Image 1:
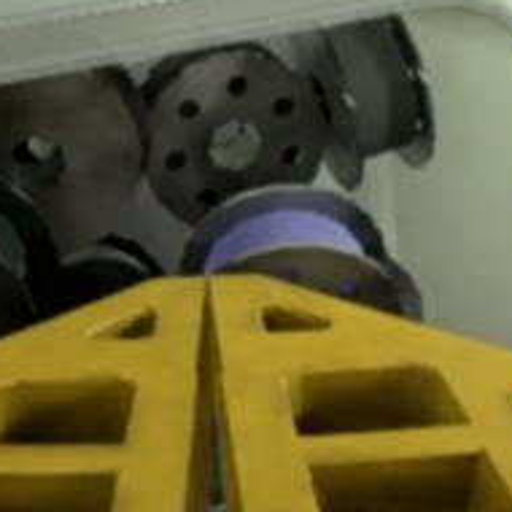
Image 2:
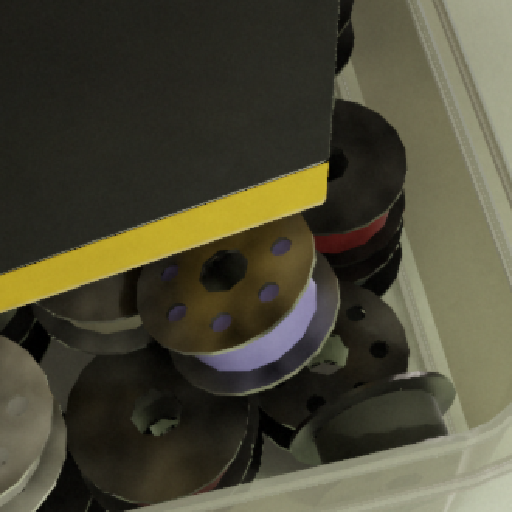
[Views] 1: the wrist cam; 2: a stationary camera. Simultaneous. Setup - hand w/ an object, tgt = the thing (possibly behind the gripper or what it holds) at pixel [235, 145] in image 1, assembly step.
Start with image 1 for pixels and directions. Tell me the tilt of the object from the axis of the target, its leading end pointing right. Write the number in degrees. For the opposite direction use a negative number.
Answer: 9
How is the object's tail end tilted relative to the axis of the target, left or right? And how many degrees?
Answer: 9° left
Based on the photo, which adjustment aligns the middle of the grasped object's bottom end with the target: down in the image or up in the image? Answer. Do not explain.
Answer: up
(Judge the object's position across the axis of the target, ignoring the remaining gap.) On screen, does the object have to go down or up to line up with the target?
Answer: Up
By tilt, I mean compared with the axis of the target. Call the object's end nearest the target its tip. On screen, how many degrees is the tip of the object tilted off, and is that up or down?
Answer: 17°, up
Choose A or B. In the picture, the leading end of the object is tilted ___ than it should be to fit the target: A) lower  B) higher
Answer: B
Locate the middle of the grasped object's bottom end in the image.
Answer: (283, 266)
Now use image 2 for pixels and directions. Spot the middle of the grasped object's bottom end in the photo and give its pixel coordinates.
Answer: (253, 314)
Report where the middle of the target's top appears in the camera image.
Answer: (325, 353)
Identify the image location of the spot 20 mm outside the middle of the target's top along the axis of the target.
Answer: (321, 273)
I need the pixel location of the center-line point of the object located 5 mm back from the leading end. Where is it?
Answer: (236, 289)
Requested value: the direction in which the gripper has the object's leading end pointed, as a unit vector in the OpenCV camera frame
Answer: [0.33, 0.64, 0.69]
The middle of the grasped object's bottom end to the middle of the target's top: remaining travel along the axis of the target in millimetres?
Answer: 15 mm
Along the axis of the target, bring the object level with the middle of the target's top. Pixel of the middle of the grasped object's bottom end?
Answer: (261, 370)
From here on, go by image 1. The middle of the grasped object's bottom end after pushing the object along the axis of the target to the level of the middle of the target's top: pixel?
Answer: (246, 212)
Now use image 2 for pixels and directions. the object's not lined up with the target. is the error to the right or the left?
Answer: to the left
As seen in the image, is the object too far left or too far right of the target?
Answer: Too far left
